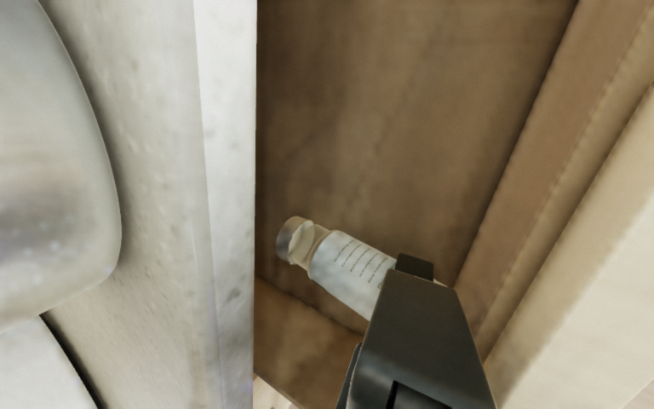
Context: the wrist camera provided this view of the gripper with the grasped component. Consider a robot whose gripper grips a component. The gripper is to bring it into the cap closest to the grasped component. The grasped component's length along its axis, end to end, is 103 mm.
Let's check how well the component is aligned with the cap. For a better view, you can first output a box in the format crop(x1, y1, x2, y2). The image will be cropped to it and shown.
crop(270, 180, 420, 330)
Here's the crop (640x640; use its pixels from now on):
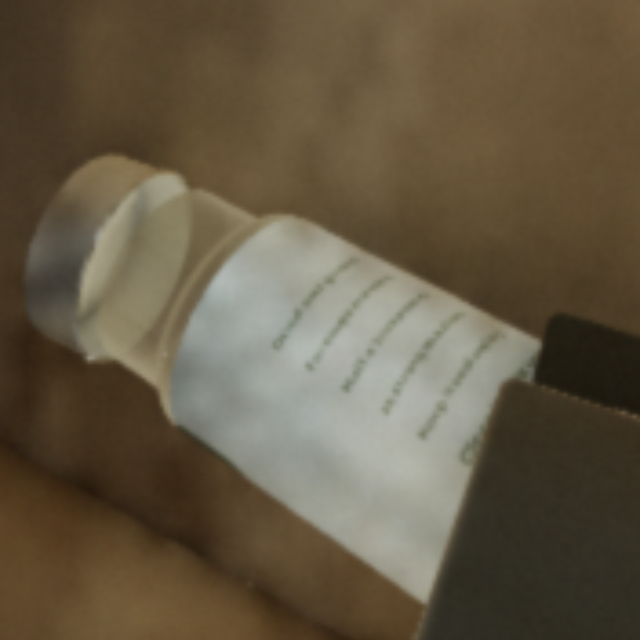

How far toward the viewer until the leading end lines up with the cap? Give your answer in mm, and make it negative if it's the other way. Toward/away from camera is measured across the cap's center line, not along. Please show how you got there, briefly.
Leading end at [166, 276], cap at [137, 266]
Gap along the axis ≈ 9.2 mm
Pushed straight in, it lands at [127, 259]
Its miss has a component of 12.0 px toward the viewer
Scale that way ≈ 2.3 px/mm
Offset = 12.0 / 2.3 = 5.2 mm
So: -5.2

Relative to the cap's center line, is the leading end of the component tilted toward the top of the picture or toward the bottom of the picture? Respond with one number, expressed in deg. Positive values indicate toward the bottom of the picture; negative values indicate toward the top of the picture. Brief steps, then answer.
Leading end at [166, 276]
50 mm back along its center line: [387, 410]
If it were straight, that would be at [410, 379]
The difference has a component of 36.3 px toward the bottom of the picture
At about 6.07 px/mm, that's 36.3 / 6.07 = 6.0 mm
Its tail end leans asin(6.0 / 50) = 7° that way, so its leading end points toward the top of the picture
So: -7

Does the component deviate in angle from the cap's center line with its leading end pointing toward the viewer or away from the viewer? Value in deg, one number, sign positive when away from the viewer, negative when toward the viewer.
7
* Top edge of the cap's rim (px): [177, 176]
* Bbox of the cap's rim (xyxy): [76, 173, 190, 360]
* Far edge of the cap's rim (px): [175, 282]
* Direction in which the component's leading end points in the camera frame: [-0.77, -0.35, 0.53]
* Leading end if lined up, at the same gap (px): [176, 282]
